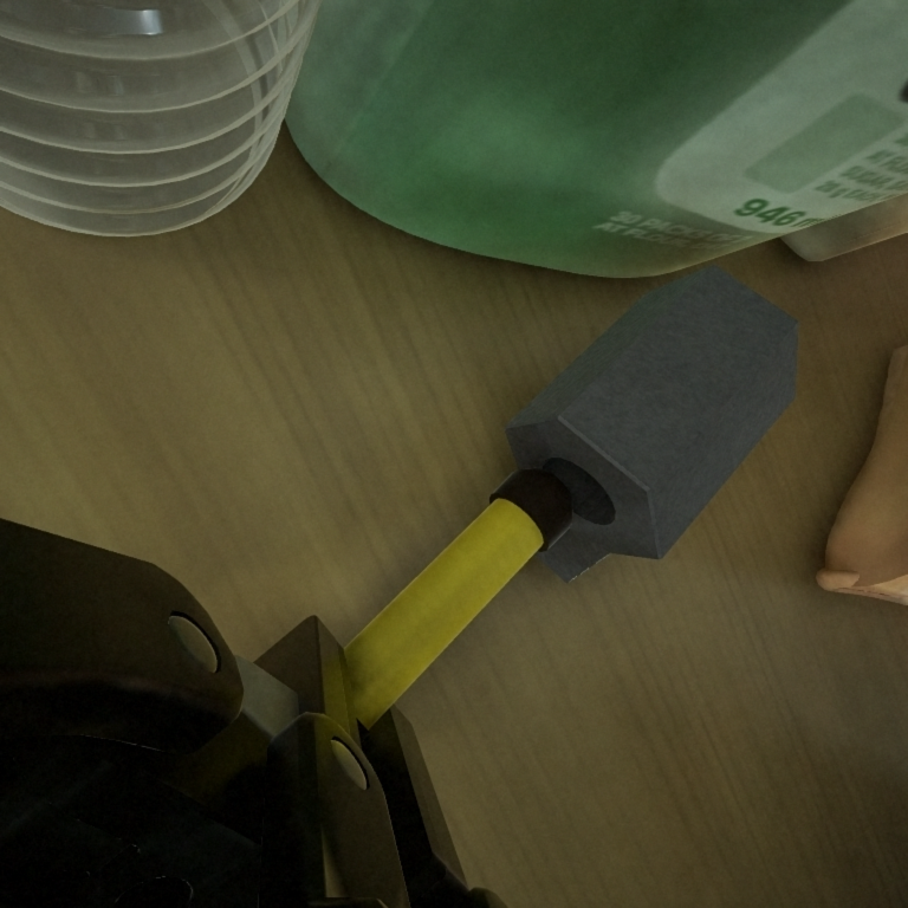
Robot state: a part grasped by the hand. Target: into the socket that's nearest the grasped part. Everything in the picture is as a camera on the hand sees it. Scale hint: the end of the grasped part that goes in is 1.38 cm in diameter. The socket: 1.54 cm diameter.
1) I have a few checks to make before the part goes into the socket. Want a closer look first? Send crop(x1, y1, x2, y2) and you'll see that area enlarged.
crop(300, 380, 610, 690)
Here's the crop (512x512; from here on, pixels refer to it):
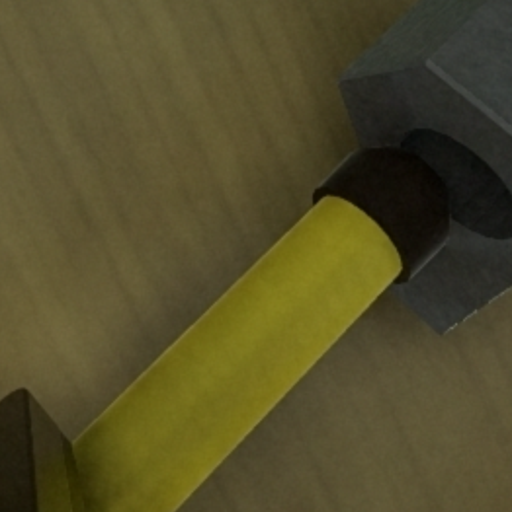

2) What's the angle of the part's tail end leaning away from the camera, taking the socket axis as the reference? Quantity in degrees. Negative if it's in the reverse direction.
-1

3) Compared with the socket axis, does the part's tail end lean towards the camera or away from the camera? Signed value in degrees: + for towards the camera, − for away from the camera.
1

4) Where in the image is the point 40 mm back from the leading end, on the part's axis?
(146, 453)

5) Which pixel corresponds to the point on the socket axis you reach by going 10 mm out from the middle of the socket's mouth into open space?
(397, 249)

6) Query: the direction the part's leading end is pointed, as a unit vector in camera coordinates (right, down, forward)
[0.69, -0.62, 0.37]

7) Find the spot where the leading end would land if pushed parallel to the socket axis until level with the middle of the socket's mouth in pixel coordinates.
(422, 172)

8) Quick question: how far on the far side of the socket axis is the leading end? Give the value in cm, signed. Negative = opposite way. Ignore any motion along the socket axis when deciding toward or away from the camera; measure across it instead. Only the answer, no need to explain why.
0.4

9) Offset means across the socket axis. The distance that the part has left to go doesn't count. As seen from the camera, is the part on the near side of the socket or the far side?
far

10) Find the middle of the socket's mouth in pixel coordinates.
(459, 184)

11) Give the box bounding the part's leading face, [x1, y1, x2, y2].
[373, 137, 459, 222]

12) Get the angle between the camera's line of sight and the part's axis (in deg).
64 degrees

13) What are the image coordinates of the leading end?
(415, 180)

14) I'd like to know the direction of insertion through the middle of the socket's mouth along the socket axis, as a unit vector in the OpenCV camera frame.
[0.69, -0.64, 0.35]
